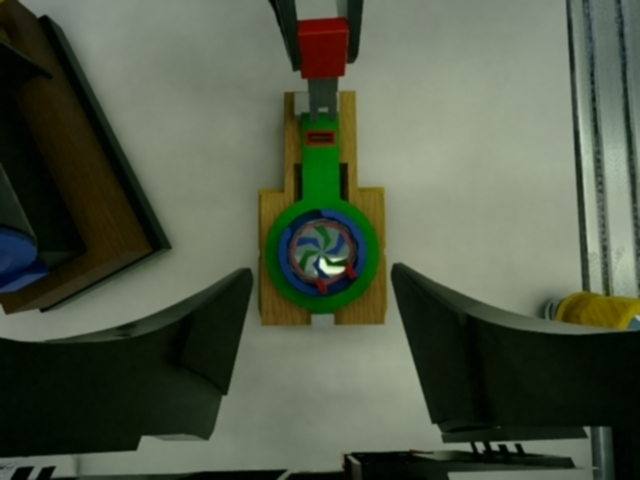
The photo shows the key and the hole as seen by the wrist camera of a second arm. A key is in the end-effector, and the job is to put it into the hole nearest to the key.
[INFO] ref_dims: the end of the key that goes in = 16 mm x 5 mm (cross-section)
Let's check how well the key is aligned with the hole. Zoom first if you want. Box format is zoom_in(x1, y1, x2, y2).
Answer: zoom_in(240, 0, 420, 180)
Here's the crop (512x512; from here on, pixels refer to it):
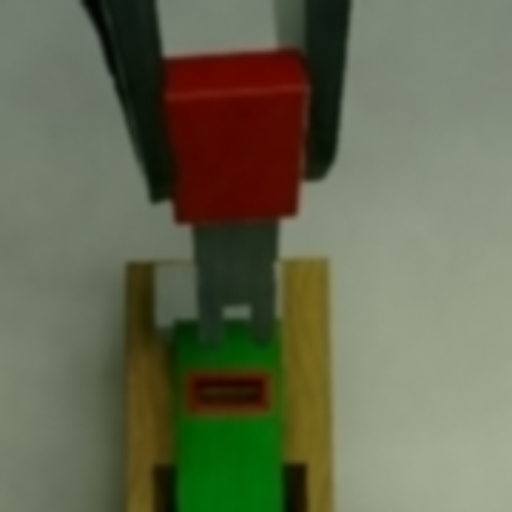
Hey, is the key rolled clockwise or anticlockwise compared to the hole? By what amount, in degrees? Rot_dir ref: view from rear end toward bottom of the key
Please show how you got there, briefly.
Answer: Across its bottom, its midline runs from [204, 348] to [269, 343]
Matched to the hole, that would run from [204, 346] to [269, 345]
So it's rolled about 3° anticlockwise
So: Anticlockwise, 3°
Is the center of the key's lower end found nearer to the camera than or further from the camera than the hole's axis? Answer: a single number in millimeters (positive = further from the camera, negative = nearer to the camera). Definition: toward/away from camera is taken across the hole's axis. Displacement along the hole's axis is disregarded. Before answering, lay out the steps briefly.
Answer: Bottom at [237, 346], hole at [228, 392]
Gap along the axis ≈ 31.5 mm
Pushed straight in, it lands at [236, 409]
Its miss has a component of 16.8 px nearer to the camera
Scale that way ≈ 3.7 px/mm
Offset = 16.8 / 3.7 = 4.5 mm
So: -4.5
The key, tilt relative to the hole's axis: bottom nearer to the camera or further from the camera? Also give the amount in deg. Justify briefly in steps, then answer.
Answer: Bottom at [237, 346]
50 mm back along its center line: [233, 85]
If it were straight, that would be at [237, 167]
The difference has a component of 94.3 px further from the camera
At about 6.37 px/mm, that's 94.3 / 6.37 = 14.8 mm
Its rear end leans asin(14.8 / 50) = 17° that way, so its bottom points nearer to the camera
So: Nearer, 17°
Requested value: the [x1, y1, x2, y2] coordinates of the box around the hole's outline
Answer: [195, 379, 261, 405]
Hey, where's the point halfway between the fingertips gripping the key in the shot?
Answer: [240, 143]
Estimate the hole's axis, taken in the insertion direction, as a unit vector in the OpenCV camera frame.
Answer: [0.01, 0.05, 1.00]
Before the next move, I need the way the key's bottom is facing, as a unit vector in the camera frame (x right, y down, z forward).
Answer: [0.02, 0.34, 0.94]
